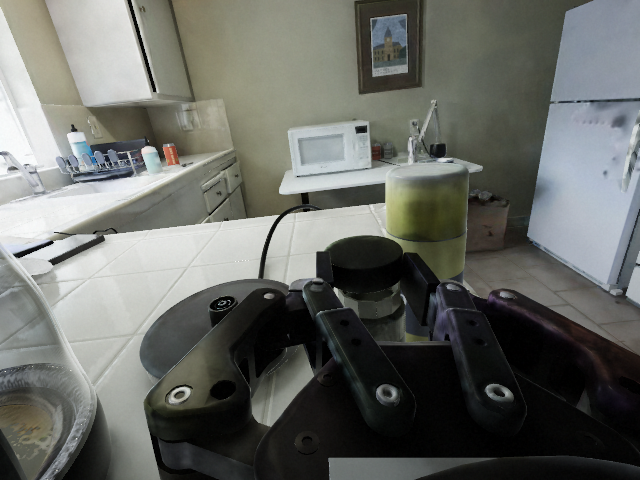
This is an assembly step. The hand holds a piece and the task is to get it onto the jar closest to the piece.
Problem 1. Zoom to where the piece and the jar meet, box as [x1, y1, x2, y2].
[280, 200, 440, 360]
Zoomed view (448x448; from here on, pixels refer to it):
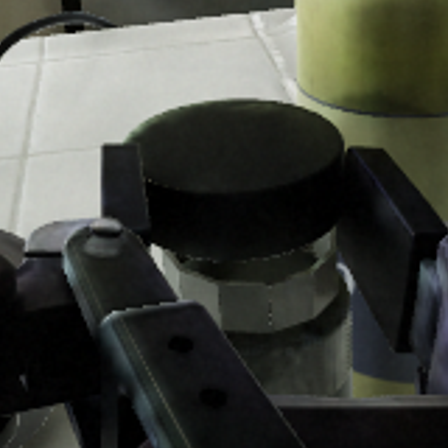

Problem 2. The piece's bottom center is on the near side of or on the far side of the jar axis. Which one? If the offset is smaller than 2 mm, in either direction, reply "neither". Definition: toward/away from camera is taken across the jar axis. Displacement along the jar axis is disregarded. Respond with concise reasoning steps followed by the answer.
Bottom at (233,203), jar at (249,236)
Gap along the axis ≈ 13.3 mm
Pushed straight on, it lands at (236,258)
Its miss has a component of 21.6 px to the near side
Scale that way ≈ 2.48 px/mm
Offset = 21.6 / 2.48 = 8.7 mm
=> Near side

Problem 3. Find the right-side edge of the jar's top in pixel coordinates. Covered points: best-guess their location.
(339,233)
